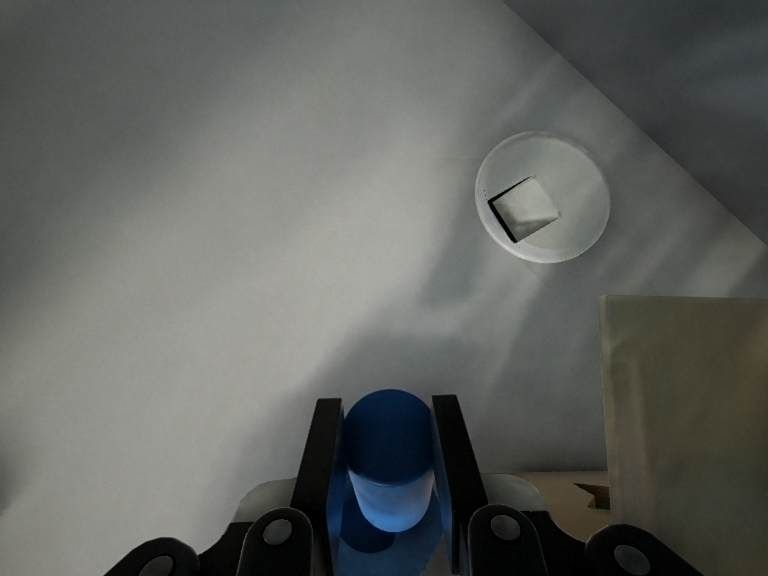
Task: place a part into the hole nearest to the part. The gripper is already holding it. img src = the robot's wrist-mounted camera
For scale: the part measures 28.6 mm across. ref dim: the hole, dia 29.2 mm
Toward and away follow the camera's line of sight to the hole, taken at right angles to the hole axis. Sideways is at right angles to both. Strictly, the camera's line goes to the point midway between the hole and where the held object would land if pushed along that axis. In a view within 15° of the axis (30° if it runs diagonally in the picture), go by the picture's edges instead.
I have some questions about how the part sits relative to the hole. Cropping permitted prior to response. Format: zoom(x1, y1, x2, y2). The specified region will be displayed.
zoom(300, 386, 490, 576)
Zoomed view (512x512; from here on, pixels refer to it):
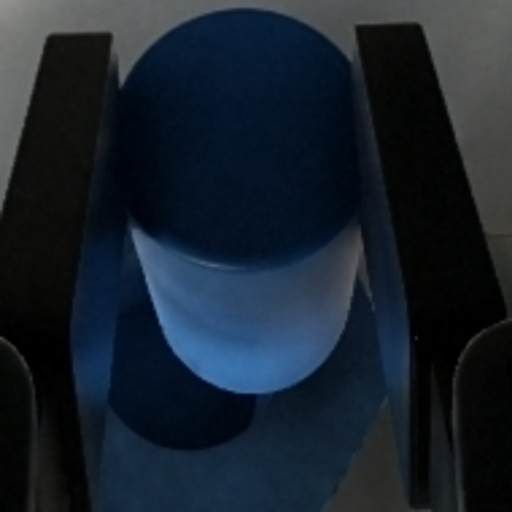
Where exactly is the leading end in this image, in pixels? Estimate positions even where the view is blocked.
x=252, y=282
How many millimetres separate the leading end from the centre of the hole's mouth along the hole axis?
Can't tell exactly when looking along the axis: probably 4 to 24 mm. A look from the side would help.
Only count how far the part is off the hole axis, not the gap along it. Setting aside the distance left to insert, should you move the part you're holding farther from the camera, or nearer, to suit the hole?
Nearer
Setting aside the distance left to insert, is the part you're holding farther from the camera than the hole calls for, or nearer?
Farther
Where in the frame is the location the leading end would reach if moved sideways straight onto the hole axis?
x=195, y=314
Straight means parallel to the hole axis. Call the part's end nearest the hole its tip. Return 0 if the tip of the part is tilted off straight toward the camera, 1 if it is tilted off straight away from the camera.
1
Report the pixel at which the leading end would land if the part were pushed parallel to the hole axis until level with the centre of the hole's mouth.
x=243, y=304
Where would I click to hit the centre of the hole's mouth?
x=188, y=334
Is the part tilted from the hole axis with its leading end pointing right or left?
Right
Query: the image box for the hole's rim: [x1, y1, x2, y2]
[90, 232, 284, 450]
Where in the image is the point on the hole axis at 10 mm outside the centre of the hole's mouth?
x=194, y=316
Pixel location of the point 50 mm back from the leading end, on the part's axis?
x=244, y=152
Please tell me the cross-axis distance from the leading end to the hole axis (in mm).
9.4 mm
